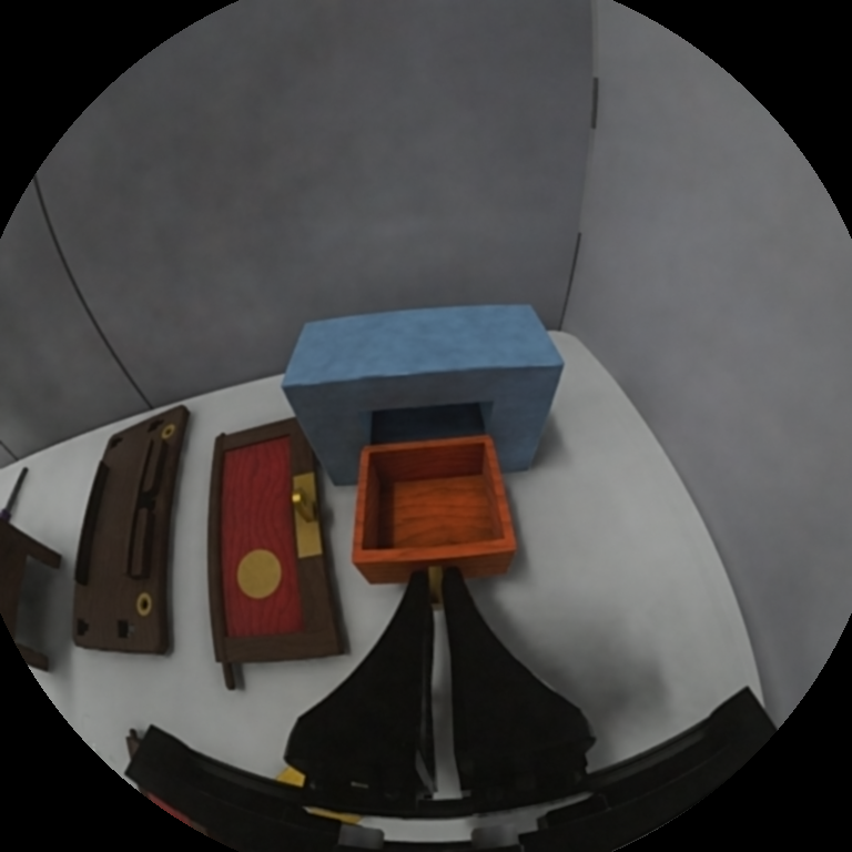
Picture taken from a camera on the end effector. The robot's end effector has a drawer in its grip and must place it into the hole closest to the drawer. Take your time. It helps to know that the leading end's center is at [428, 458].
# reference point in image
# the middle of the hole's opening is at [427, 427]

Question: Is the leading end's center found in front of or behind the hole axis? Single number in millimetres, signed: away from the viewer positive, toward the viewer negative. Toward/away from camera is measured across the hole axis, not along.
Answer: 10.9
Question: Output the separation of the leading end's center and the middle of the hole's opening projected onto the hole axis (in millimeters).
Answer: 8.6
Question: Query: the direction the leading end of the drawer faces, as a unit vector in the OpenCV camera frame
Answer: [-0.05, -0.71, 0.70]
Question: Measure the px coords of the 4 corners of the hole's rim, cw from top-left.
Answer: [357, 411], [493, 400], [487, 441], [369, 450]
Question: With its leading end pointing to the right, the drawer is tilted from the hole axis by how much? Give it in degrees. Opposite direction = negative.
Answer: 0
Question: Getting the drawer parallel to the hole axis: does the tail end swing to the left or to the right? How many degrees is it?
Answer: 0°
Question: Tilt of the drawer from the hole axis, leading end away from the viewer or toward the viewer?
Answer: away
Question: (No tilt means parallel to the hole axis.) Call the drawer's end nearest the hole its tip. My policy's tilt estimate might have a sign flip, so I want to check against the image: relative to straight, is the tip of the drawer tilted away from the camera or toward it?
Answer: The tip is tilted away from the camera.
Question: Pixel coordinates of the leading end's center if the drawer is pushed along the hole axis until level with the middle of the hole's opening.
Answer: [427, 442]
